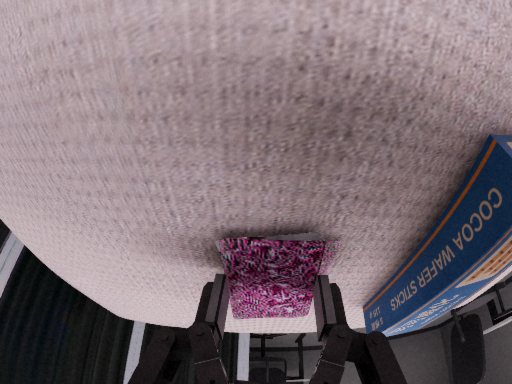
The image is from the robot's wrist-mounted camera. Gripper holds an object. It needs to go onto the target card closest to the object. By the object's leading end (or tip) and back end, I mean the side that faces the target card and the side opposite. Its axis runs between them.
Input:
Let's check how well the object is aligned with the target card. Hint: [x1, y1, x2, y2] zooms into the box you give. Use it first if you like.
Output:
[140, 170, 330, 360]
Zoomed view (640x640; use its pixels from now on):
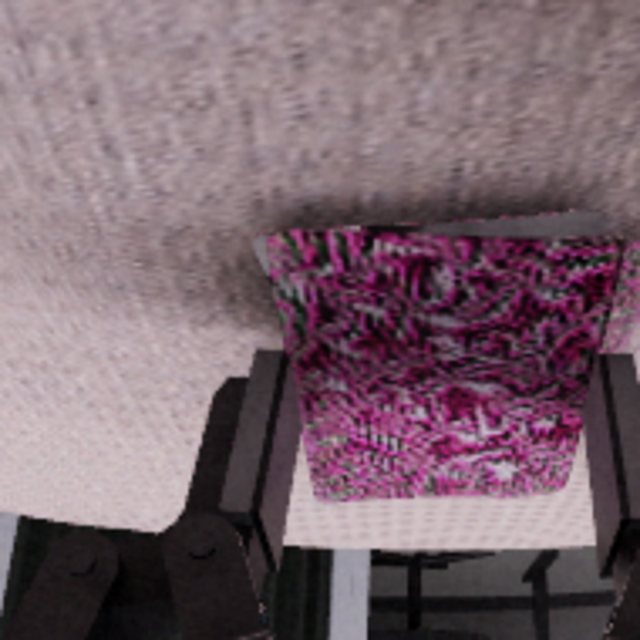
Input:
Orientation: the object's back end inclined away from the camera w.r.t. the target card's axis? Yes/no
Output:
No
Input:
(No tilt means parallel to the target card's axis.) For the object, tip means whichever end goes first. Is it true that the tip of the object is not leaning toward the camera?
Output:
Yes
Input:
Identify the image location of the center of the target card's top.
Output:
[449, 348]
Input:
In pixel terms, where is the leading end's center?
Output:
[445, 388]
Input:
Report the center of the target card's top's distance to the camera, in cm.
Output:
17.0 cm
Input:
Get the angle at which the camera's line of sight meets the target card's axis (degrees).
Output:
64°
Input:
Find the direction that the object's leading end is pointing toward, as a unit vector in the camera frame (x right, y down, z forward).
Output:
[0.02, -0.56, 0.83]
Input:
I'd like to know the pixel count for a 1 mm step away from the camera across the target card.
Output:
2.2
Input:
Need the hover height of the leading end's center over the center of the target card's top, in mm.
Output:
9 mm
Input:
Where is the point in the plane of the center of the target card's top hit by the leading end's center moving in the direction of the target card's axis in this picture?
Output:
[445, 347]
